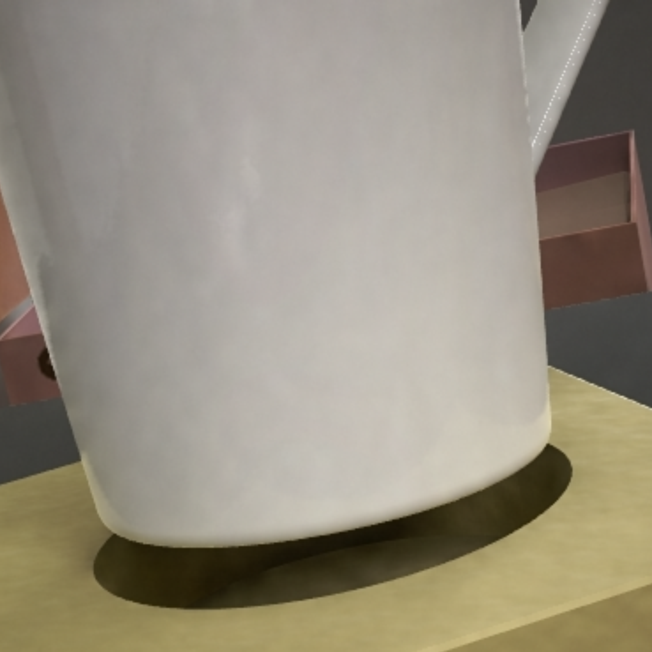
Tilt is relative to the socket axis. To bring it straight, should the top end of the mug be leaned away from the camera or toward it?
Lean it 3 degrees toward the camera.
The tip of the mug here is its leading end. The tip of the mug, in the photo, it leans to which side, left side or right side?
left
